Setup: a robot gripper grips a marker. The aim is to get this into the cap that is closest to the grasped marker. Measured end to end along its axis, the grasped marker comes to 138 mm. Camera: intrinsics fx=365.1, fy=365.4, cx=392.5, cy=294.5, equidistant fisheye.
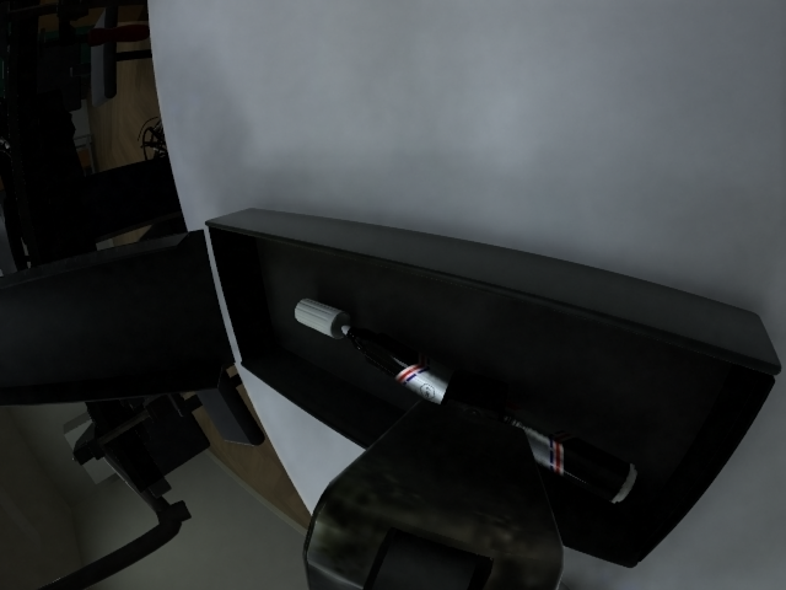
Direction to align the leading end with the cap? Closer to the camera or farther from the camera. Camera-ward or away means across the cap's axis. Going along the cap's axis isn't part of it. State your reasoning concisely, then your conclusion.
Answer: Leading end at (342, 327), cap at (341, 325)
Gap along the axis ≈ 2.3 mm
Pushed straight in, it lands at (338, 325)
Its miss has a component of 2.3 px closer to the camera
Scale that way ≈ 1.38 px/mm
Offset = 2.3 / 1.38 = 1.7 mm
Answer: farther

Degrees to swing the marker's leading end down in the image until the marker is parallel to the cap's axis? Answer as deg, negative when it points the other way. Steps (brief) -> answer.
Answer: Leading end at (342, 327)
50 mm back along its center line: (430, 379)
If it were straight, that would be at (434, 363)
The difference has a component of 17.2 px down in the image
At about 2.53 px/mm, that's 17.2 / 2.53 = 6.8 mm
Its back end leans asin(6.8 / 50) = 8° that way, so its leading end points up in the image
Answer: 8

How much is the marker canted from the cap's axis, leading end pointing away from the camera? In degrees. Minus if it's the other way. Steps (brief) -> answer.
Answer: If it were straight, the marker would be seen about 50° from end-on
It's seen about 55° from end-on
Its back end leans 55 - 50 = 5° farther from the camera, so its leading end points closer to the camera
Answer: -5

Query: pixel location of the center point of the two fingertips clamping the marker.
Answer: (473, 396)

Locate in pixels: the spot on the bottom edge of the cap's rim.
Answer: (336, 337)

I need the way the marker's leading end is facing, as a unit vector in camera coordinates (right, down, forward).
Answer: [-0.77, -0.38, 0.51]

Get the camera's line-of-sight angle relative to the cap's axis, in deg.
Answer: 50

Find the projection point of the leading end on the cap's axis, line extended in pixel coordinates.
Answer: (344, 326)
